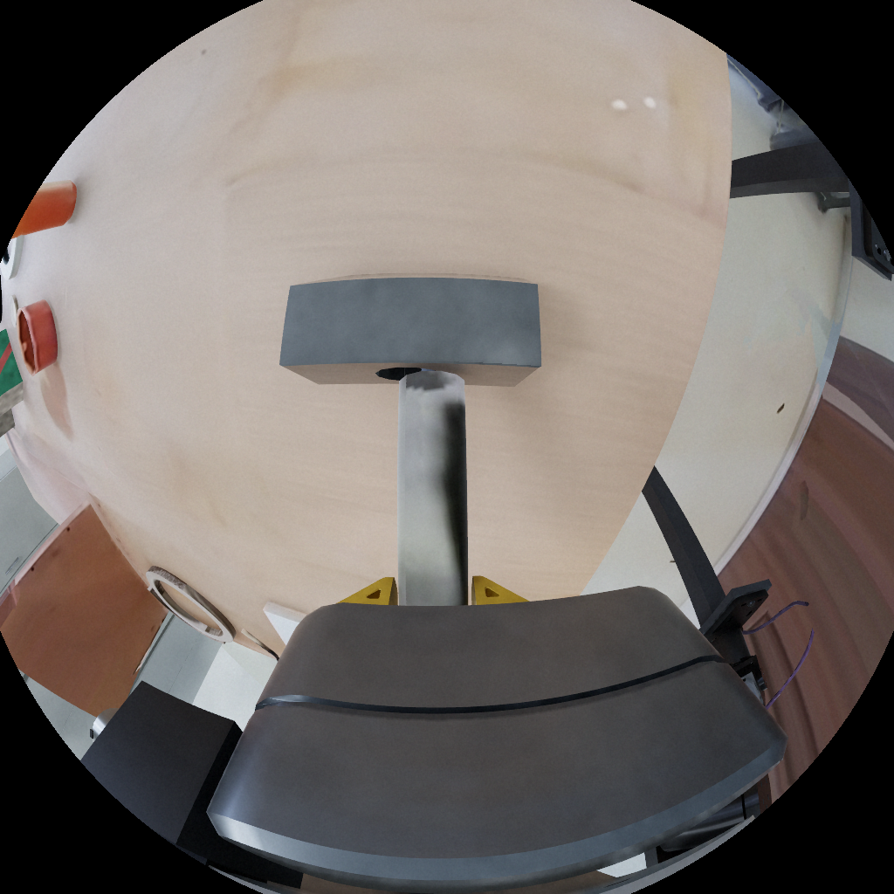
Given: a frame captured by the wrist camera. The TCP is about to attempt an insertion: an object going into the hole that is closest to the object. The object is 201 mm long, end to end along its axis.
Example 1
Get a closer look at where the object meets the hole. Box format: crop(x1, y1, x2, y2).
crop(280, 330, 610, 660)
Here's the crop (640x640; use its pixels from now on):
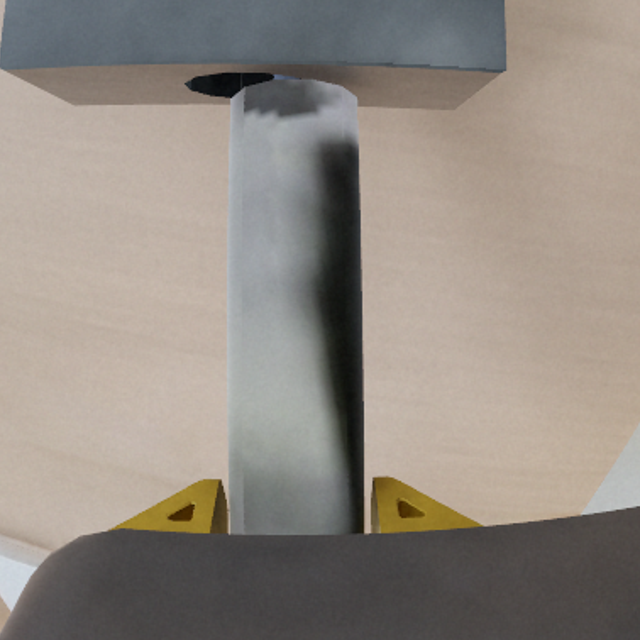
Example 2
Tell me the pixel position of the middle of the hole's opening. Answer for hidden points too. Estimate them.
[250, 87]
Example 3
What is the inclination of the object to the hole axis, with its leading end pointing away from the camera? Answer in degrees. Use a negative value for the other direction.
11
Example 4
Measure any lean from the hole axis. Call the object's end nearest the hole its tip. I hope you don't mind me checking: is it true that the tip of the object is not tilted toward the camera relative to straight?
Yes
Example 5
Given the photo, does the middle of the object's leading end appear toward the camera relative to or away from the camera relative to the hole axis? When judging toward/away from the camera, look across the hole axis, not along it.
Toward
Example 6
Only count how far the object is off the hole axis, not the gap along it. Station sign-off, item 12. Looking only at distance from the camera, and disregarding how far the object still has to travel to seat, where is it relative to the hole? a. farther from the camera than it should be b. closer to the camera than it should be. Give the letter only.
b
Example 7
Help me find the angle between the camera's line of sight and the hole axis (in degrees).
78 degrees
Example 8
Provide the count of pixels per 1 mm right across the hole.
4.6
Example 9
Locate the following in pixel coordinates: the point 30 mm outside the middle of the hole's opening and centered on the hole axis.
[246, 224]
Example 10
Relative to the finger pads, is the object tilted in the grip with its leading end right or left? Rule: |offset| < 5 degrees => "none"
none
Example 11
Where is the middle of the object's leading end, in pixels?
[294, 102]
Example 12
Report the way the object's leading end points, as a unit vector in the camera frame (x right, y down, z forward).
[0.00, -0.98, 0.18]
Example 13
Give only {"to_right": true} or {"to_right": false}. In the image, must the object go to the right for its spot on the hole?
{"to_right": false}
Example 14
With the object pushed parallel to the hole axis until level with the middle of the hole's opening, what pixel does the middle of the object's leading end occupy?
[294, 84]
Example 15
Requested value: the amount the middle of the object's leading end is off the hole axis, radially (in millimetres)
10 mm
